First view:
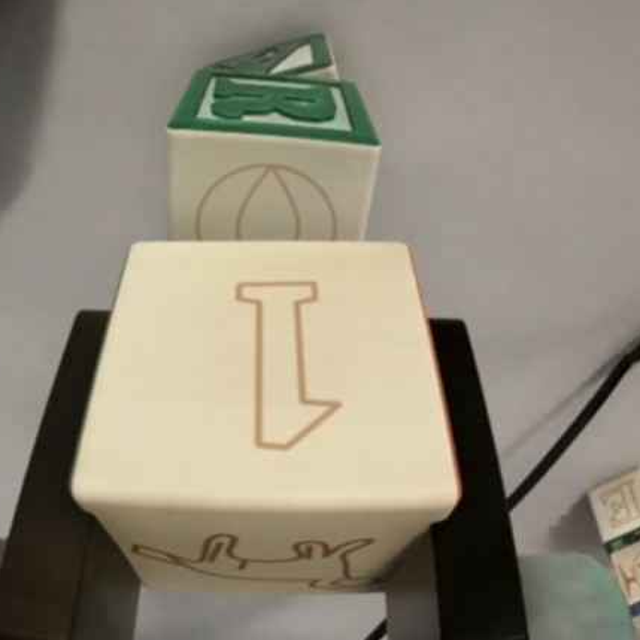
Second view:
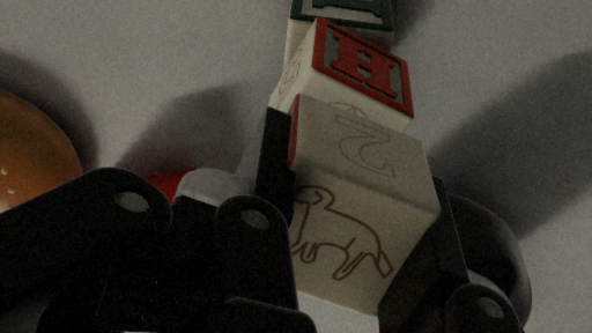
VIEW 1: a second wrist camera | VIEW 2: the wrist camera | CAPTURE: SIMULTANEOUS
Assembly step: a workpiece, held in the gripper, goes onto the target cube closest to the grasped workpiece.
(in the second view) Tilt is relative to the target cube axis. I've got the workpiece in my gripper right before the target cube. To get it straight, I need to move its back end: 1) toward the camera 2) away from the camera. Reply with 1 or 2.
2

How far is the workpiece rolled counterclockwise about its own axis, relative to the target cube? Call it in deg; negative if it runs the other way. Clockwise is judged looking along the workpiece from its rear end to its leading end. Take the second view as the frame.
5

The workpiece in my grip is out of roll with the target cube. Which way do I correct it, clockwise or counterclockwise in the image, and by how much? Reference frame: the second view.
Clockwise, by 5°.

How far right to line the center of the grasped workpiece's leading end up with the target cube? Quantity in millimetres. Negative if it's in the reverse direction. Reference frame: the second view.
-0.2

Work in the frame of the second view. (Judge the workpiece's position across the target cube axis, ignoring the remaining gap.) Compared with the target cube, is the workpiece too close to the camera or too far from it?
Too close

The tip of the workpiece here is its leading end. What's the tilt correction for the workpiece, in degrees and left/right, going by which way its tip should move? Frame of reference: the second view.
3° right

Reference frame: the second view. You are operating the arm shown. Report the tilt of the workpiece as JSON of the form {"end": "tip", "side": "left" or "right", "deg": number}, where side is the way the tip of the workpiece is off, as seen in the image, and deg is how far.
{"end": "tip", "side": "left", "deg": 3}

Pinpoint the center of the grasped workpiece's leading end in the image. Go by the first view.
[270, 325]

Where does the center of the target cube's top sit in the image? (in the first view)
[265, 229]

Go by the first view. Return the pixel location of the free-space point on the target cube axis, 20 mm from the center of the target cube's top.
[260, 318]

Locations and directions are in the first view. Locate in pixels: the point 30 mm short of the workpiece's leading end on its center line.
[264, 561]

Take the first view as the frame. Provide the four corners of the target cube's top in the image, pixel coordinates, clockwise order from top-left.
[163, 125], [384, 143], [349, 317], [168, 303]

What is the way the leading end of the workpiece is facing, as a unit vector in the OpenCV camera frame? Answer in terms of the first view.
[0.03, -0.74, 0.68]

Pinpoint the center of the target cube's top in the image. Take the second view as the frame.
[334, 137]

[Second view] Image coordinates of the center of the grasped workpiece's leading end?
[334, 167]

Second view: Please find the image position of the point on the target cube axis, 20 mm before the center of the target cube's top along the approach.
[332, 185]

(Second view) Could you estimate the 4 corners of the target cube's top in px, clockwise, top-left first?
[311, 65], [417, 118], [354, 201], [256, 156]

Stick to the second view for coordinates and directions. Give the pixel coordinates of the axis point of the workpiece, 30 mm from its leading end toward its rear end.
[338, 242]

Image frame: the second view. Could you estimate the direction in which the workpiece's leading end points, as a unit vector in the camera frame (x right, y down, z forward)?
[0.02, -0.48, 0.88]

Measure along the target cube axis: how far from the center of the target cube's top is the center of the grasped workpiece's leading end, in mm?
17.5 mm

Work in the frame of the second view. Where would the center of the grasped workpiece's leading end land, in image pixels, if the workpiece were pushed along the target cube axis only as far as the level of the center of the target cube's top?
[335, 126]

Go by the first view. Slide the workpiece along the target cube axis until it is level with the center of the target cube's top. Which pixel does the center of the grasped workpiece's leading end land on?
[273, 248]
